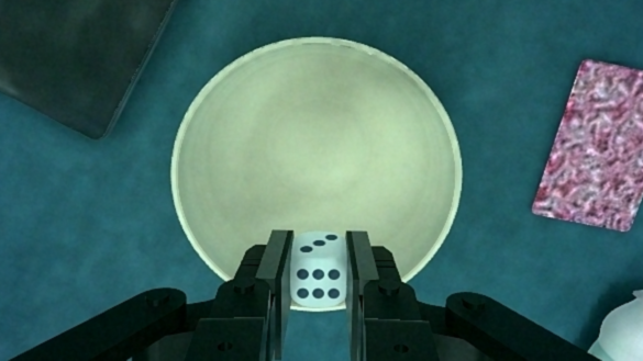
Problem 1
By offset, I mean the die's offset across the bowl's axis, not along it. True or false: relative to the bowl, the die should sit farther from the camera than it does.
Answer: False
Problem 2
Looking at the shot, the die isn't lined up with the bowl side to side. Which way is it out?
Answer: Right
